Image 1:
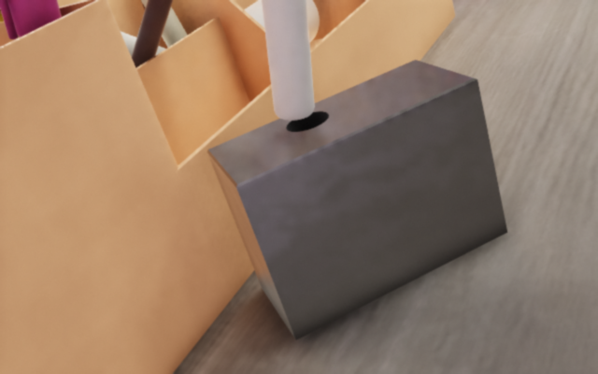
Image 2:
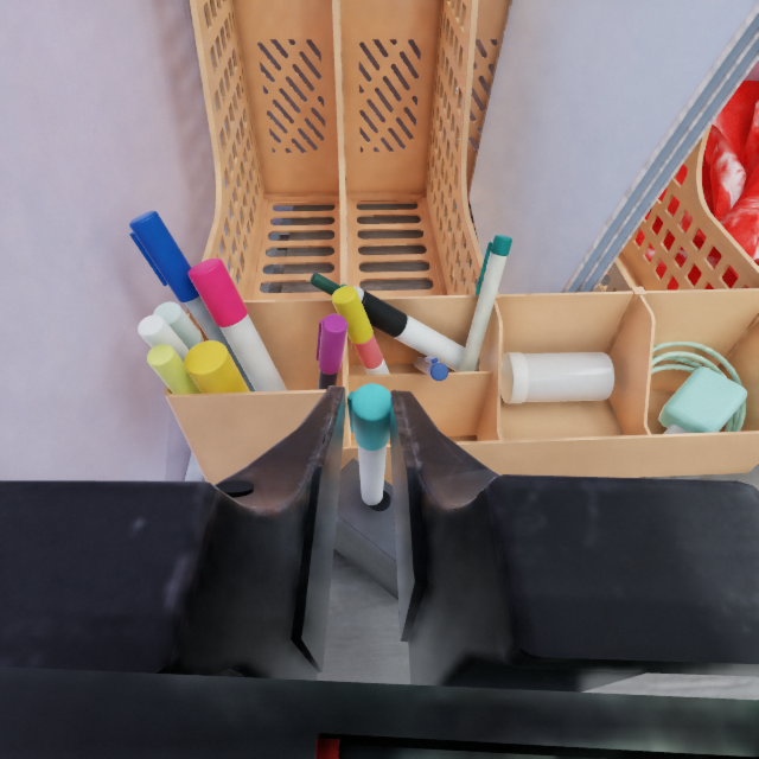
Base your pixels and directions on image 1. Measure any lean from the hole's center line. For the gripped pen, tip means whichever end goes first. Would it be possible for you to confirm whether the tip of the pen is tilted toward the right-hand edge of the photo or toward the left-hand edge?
It is tilted toward the left-hand edge.

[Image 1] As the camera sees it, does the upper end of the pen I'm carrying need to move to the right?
No

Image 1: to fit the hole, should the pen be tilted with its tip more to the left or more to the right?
right

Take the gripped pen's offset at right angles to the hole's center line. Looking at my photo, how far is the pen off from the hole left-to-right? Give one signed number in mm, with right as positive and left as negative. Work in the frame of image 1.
-2.3 mm

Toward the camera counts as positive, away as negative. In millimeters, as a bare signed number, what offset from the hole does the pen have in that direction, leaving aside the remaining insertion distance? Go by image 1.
2.5

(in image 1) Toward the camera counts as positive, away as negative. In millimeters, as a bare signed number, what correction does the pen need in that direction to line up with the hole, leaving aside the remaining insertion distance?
-2.5

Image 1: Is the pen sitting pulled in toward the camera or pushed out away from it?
Pulled in toward the camera, 2.5 mm.

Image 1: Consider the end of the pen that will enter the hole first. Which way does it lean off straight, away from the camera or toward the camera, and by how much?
Away from the camera, 9°
